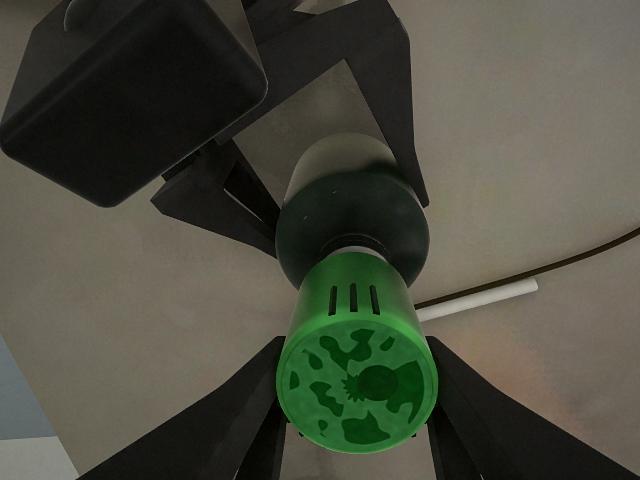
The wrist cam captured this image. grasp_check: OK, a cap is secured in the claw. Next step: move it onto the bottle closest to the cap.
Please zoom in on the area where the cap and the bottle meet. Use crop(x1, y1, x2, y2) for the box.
crop(180, 190, 470, 480)
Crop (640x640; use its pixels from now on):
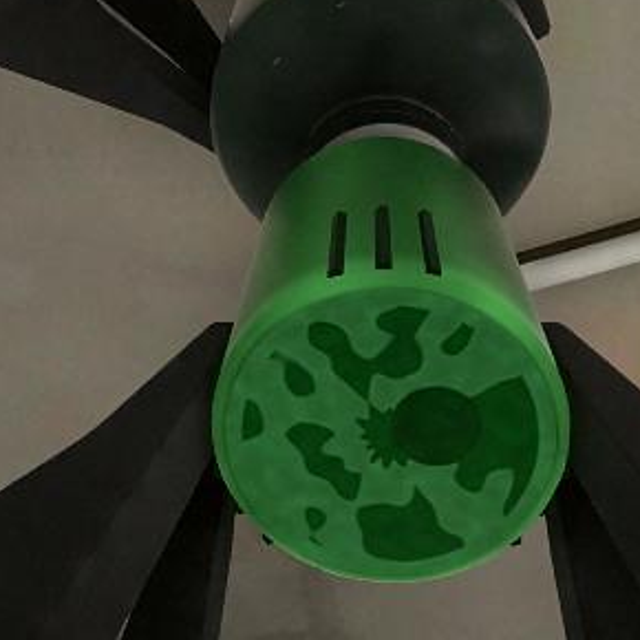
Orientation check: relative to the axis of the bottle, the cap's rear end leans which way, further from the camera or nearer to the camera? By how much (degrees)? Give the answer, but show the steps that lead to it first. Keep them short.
If it were straight, the cap would be seen about 34° from end-on
It's seen about 24° from end-on
Its rear end leans 34 - 24 = 10° nearer to the camera, so its leading end points further from the camera
=> Nearer, 10°
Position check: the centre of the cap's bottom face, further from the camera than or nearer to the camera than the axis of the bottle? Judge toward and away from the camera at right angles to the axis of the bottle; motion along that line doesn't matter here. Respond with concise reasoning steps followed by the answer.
Leading end at [382, 253], bottle at [384, 201]
Gap along the axis ≈ 5.4 mm
Pushed straight on, it lands at [380, 232]
Its miss has a component of 30.9 px further from the camera
Scale that way ≈ 5.6 px/mm
Offset = 30.9 / 5.6 = 5.5 mm
=> Further
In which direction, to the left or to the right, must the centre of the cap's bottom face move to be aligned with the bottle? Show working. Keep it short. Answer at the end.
Leading end at [382, 253], bottle at [384, 201]
Gap along the axis ≈ 5.4 mm
Pushed straight on, it lands at [380, 232]
Its miss has a component of 5.7 px to the left
Scale that way ≈ 6.58 px/mm
Offset = 5.7 / 6.58 = 0.9 mm
=> Right
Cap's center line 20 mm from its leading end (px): [384, 318]
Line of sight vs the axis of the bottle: 31°
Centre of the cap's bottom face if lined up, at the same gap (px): [385, 221]
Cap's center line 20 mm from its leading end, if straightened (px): [387, 341]
